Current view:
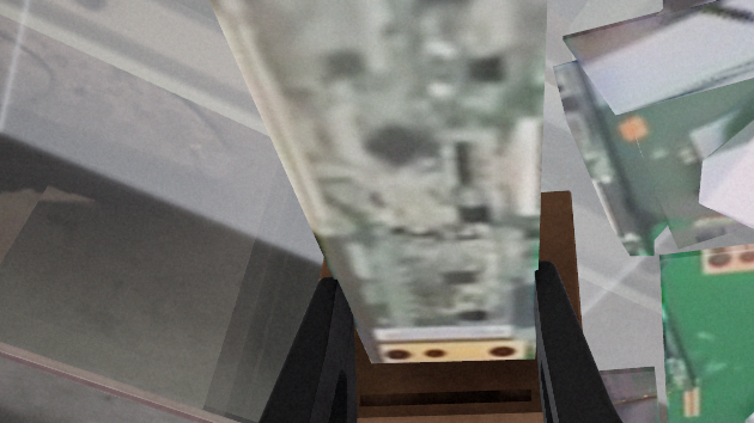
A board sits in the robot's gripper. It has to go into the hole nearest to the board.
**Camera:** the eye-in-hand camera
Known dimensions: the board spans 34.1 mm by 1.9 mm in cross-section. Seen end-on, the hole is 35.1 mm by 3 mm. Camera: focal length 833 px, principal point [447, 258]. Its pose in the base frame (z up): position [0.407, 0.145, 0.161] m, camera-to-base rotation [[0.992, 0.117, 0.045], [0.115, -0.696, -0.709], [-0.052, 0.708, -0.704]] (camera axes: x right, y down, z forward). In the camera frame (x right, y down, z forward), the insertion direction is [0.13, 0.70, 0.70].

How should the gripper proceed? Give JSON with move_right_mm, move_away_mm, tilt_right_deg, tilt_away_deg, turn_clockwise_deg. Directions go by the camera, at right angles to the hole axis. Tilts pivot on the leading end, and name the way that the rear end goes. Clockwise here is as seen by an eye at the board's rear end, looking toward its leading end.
{"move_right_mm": -3.4, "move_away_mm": -7.9, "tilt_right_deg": 0, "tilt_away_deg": 17, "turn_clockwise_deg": 1}
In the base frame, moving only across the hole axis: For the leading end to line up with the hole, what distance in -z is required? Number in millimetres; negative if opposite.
-8
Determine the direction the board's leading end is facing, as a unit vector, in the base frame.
[0.17, -0.94, -0.29]
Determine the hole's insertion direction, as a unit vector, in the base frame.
[0.24, -0.97, 0.00]
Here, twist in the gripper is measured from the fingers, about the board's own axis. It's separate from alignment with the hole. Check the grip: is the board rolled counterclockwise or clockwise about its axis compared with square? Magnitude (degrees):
clockwise, 2°
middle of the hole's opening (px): [444, 398]
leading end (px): [452, 357]
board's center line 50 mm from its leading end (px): [428, 239]
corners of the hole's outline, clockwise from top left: [360, 394], [531, 389], [531, 401], [359, 406]
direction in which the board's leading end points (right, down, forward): [0.08, 0.47, 0.88]
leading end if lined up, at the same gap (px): [442, 390]
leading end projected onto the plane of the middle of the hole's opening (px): [454, 364]
